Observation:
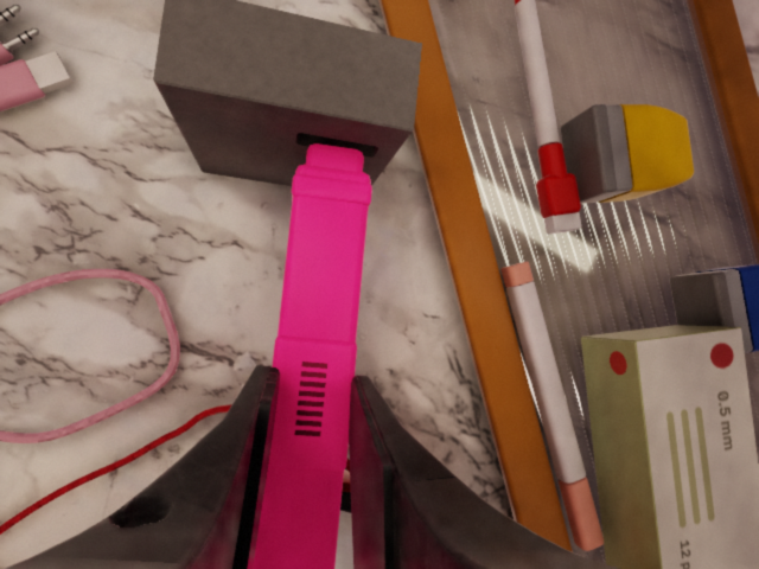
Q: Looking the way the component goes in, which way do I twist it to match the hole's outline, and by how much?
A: Clockwise, 4°

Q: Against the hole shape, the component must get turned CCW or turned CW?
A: CW

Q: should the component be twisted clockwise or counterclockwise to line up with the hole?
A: clockwise

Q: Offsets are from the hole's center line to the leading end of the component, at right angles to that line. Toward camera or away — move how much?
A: 1.8 mm toward the camera.
